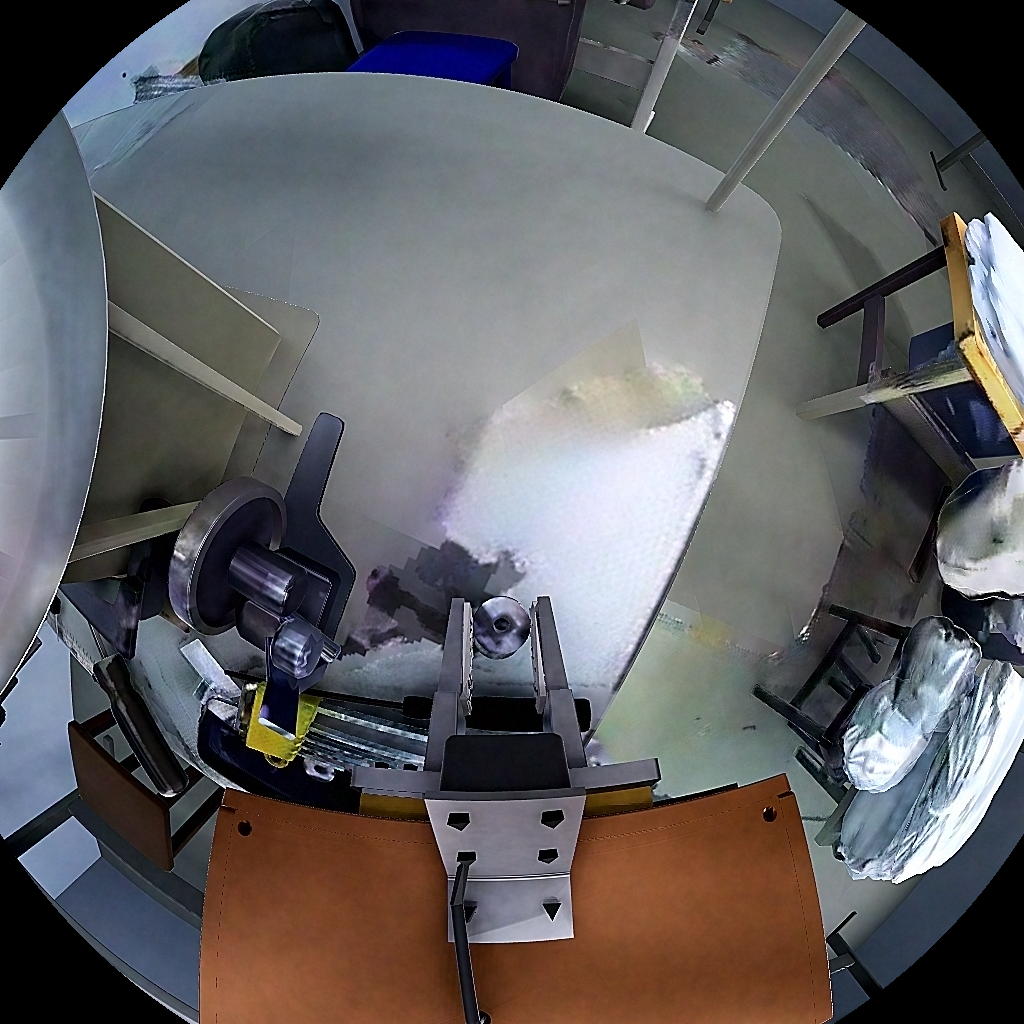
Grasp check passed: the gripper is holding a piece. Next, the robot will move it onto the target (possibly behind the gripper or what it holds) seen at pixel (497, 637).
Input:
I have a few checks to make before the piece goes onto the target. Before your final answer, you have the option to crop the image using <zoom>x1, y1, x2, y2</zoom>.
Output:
<zoom>410, 520, 580, 690</zoom>
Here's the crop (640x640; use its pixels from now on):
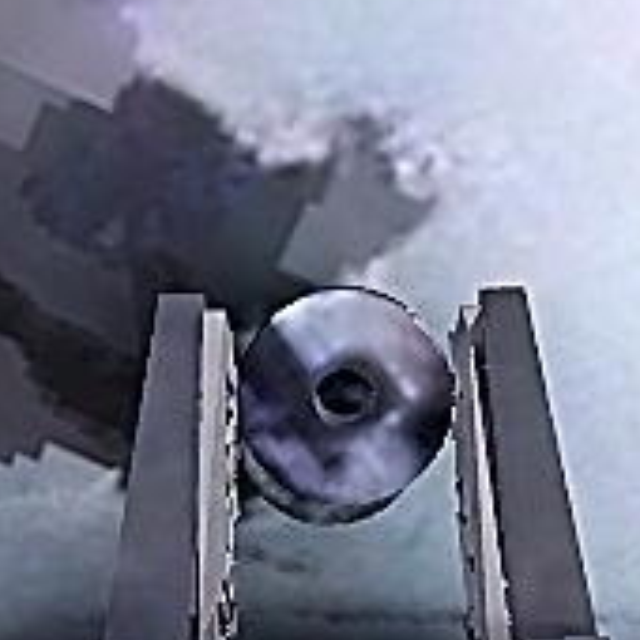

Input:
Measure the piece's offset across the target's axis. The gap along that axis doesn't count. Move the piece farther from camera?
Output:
Yes

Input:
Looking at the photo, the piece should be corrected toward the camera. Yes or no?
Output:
No

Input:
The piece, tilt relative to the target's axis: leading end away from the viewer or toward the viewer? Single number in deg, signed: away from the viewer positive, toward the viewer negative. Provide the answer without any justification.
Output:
9.2

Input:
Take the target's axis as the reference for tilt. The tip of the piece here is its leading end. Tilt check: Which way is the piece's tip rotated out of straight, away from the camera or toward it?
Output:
The tip is rotated 9.2° away from the camera.

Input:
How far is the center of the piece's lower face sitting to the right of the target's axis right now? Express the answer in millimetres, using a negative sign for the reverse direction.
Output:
1.7

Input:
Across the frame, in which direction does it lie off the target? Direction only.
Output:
right
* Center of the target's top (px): (329,444)
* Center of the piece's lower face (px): (344,388)
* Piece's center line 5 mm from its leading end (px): (344,394)
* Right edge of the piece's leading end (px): (448,387)
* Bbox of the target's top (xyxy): [240, 358, 419, 527]
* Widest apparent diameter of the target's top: 180 px
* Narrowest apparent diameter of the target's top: 168 px
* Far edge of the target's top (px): (330,527)
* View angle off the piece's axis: 7.1 degrees
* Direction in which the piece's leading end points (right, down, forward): [-0.03, 0.14, 0.99]
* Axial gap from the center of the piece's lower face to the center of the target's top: 23.2 mm
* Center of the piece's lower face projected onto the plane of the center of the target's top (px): (342,334)
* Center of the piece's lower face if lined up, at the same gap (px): (329,510)
